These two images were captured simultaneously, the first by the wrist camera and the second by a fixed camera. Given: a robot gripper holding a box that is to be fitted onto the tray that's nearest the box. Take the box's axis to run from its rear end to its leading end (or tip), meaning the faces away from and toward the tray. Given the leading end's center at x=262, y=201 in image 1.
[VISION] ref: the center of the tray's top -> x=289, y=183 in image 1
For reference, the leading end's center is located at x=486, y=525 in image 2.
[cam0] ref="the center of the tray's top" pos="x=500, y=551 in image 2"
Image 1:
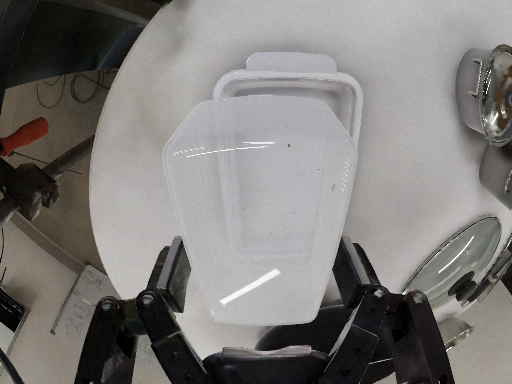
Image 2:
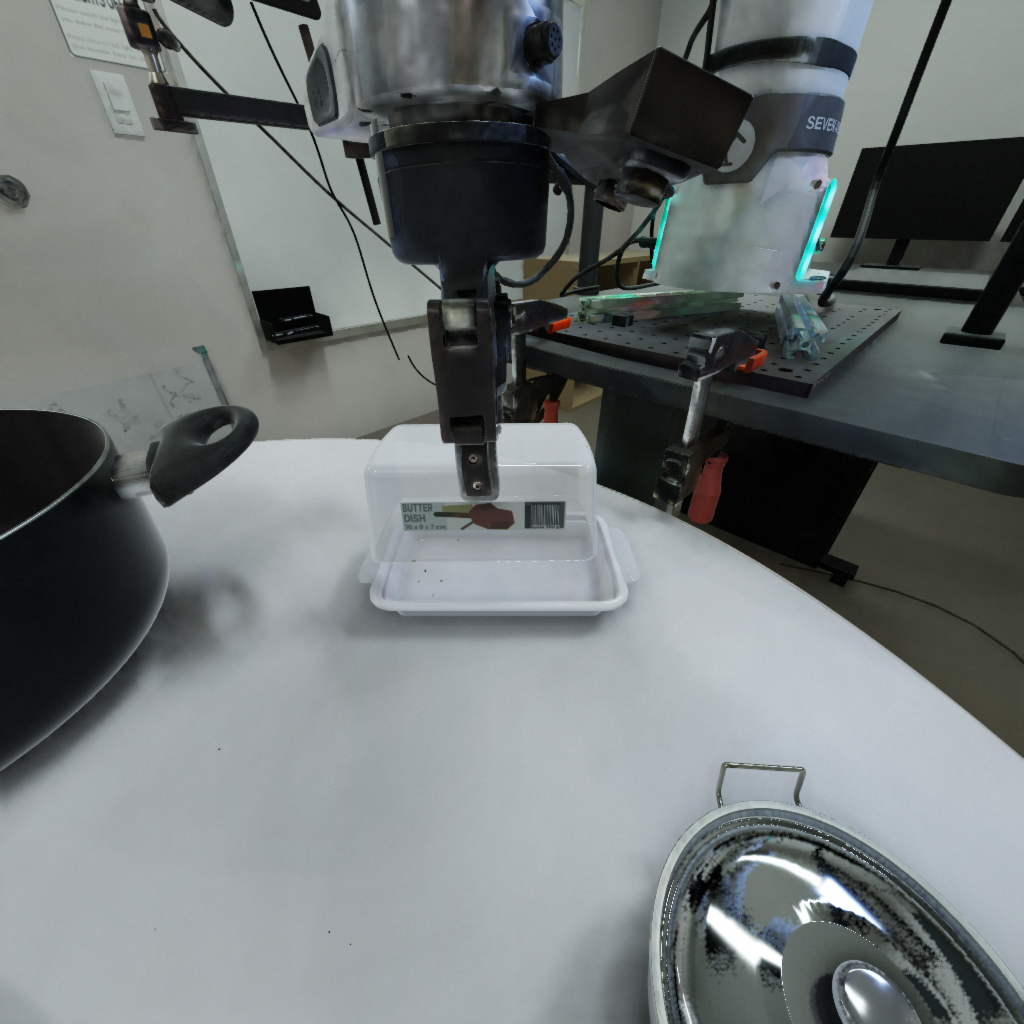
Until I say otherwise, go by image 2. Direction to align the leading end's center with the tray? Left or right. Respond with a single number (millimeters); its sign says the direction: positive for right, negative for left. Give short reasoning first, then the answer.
Leading end at x=486, y=525, tray at x=500, y=551
Gap along the axis ≈ 7.5 mm
Pushed straight on, it lands at x=486, y=533
Its miss has a component of 12.9 px left
Scale that way ≈ 1.43 px/mm
Offset = 12.9 / 1.43 = 9.0 mm
Final answer: +9.0

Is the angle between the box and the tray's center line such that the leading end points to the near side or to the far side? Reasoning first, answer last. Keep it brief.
If it were straight, the box would be seen about 54° from end-on
It's seen about 58° from end-on
Its rear end leans 58 - 54 = 4° to the far side, so its leading end points to the near side
Final answer: Near side

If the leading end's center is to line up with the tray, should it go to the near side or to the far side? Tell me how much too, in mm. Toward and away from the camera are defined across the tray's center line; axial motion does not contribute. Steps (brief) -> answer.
Image 2: leading end at x=486, y=525, tray at x=500, y=551
Image 1: leading end at x=262, y=201, tray at x=289, y=183
Let g be the gap along the axis, d the offset away from image 2's camera, and s the offset to the right in image 2
s ≈ -9.0 mm
In image 2 it looks 18.8 mm out along the axis: 0.77 g + 0.64 d + 0.01 s = 18.8
In image 1 it looks -22.2 mm across the axis (right is positive): -0.96 d + 0.28 s = -22.2
Solving: g = 7.5 mm, d = 20.5 mm
Final answer: Near side, 20.5 mm
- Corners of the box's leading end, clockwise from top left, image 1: x=188, y=98, x=332, y=96, x=310, y=267, x=216, y=267
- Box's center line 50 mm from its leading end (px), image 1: x=261, y=251
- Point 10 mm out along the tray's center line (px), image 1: x=291, y=189
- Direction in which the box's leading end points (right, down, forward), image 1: [0.03, -0.52, 0.86]
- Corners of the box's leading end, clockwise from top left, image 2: x=395, y=497, x=581, y=495, x=603, y=561, x=363, y=564
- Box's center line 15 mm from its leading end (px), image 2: x=485, y=507
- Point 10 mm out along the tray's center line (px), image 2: x=500, y=540
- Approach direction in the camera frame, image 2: [0.00, 0.83, 0.56]
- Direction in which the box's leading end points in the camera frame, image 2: [0.01, 0.86, 0.51]
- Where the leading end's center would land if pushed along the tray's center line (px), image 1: x=262, y=195
